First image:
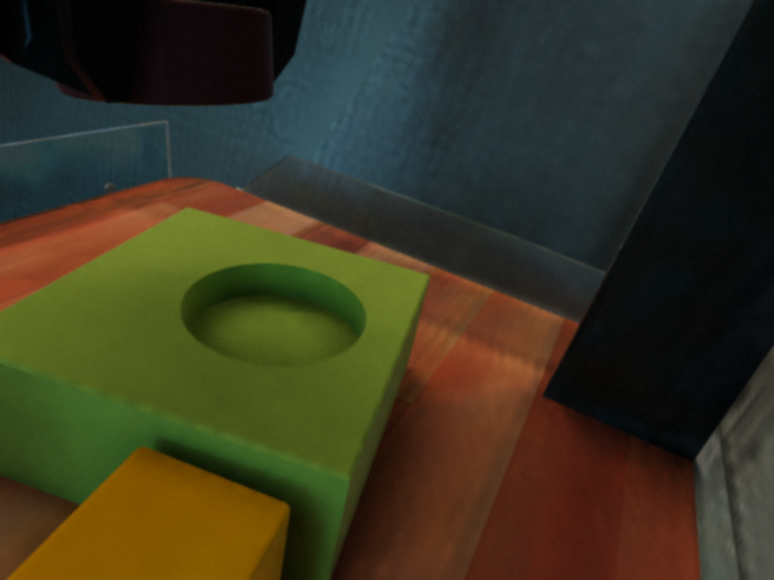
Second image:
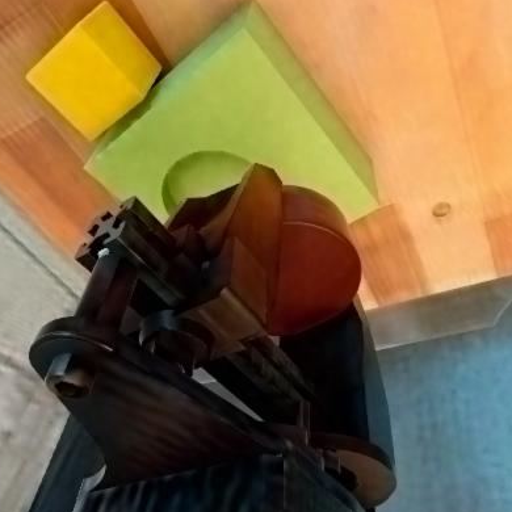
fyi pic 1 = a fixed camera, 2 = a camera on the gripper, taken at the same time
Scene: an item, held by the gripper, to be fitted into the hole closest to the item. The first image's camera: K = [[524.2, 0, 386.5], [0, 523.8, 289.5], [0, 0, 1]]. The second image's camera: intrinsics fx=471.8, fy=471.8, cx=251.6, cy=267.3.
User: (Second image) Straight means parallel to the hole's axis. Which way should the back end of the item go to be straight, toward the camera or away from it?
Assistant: Away from the camera, by 4°.

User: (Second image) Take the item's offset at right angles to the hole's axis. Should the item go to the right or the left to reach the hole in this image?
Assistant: The left

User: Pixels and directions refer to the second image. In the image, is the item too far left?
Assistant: No

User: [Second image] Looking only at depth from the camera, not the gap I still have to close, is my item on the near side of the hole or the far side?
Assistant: It's on the near side.

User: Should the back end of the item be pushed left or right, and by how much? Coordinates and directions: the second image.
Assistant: Left, 7°

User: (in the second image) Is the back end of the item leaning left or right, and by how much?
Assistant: Right, 7°

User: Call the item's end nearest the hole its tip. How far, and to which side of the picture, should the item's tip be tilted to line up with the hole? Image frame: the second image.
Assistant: 7° to the right
